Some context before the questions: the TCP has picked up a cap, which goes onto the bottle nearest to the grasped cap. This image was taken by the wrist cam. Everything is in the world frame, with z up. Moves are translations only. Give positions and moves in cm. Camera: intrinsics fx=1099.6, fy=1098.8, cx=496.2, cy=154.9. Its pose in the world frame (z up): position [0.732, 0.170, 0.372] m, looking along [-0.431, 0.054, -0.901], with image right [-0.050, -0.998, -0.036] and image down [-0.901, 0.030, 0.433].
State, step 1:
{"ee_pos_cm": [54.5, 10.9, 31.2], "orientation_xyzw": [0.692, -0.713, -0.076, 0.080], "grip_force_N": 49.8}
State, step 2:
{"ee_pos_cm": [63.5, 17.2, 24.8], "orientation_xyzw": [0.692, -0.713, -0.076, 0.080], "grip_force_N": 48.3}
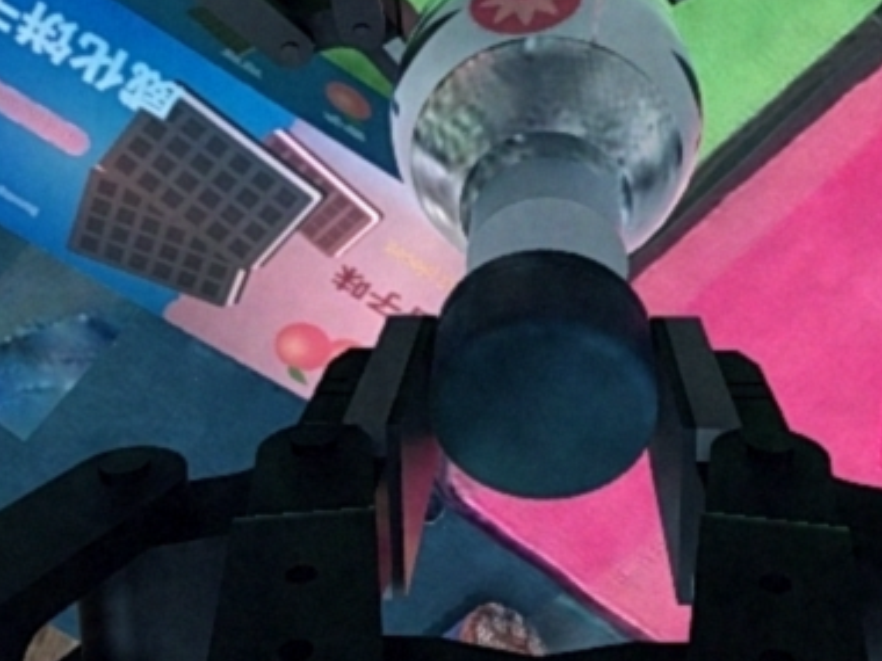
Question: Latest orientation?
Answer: [0.692, -0.713, -0.076, 0.080]

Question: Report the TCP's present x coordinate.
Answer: 63.5 cm

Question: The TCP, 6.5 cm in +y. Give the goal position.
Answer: [63.5, 23.7, 24.8]

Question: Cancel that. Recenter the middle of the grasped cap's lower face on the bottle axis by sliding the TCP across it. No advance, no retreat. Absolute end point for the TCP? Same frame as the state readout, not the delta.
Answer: [63.3, 17.1, 24.8]
